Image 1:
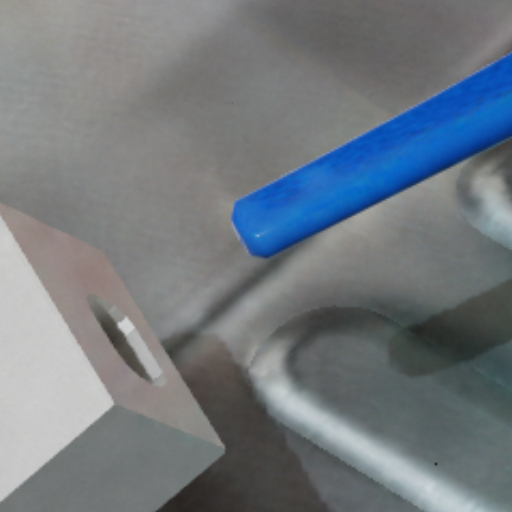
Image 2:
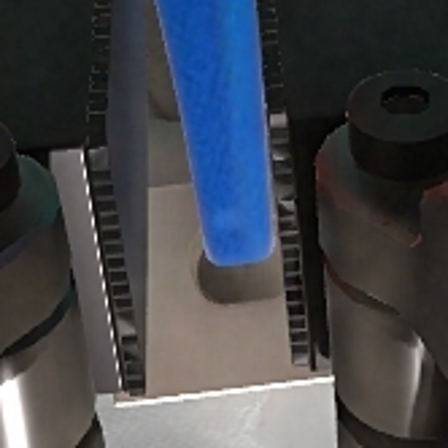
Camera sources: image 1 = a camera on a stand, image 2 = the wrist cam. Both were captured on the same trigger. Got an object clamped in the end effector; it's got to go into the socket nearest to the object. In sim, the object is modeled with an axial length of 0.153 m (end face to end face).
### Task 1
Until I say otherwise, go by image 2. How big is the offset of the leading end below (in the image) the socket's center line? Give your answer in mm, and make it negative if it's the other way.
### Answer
1
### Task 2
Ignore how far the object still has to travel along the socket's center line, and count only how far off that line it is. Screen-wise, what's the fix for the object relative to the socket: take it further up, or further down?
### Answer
Take it further up on the screen.
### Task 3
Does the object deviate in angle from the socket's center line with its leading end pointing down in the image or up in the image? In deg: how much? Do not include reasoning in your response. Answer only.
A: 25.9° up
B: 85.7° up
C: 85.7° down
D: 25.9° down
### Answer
D
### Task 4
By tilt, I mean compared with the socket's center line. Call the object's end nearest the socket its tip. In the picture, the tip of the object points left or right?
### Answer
right
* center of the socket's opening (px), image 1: [126, 340]
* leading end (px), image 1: [240, 236]
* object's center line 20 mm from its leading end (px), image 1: [373, 166]
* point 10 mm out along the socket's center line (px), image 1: [182, 292]
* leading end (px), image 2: [240, 251]
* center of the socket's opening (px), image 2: [244, 259]
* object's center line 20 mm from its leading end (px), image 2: [228, 162]
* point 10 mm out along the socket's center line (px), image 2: [243, 253]
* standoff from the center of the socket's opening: 21 mm
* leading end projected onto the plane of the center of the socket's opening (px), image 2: [242, 264]
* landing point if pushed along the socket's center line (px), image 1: [122, 337]
